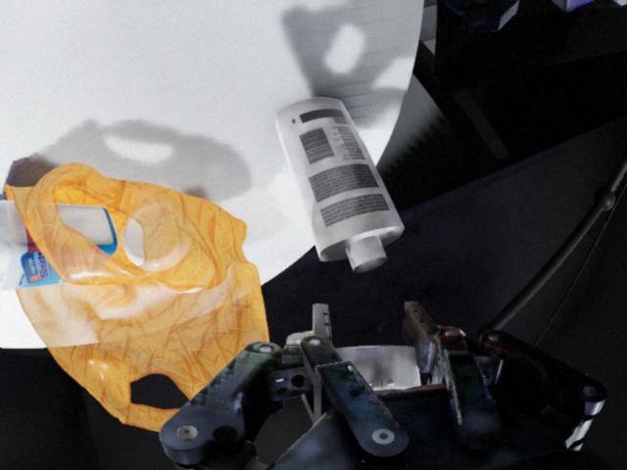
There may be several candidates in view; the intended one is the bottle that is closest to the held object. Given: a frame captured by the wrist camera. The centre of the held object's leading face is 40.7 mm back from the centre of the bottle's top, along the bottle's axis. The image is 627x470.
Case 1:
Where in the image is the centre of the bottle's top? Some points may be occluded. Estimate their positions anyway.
(370, 265)

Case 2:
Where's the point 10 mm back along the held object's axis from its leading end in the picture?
(370, 373)

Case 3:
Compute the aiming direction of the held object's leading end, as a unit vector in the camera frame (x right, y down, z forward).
[0.01, -0.80, 0.59]

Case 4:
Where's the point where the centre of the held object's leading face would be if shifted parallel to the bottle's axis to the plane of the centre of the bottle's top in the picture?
(343, 278)

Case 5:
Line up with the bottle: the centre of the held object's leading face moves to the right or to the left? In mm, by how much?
15 mm right

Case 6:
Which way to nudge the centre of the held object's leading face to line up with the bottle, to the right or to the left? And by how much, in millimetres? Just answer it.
15 mm right

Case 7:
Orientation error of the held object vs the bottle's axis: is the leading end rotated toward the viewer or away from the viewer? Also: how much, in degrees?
16° away

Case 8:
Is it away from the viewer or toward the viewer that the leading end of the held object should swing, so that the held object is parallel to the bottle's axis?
Toward

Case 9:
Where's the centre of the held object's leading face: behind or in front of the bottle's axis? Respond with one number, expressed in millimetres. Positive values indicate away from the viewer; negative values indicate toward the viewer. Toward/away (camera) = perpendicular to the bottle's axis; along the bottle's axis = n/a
7

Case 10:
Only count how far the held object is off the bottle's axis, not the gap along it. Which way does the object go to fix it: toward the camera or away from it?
Toward the camera, 7 mm.

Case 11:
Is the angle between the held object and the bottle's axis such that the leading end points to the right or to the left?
Right

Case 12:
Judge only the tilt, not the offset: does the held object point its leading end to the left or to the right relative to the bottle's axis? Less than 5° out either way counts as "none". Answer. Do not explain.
Right

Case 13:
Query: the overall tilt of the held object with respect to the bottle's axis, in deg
21
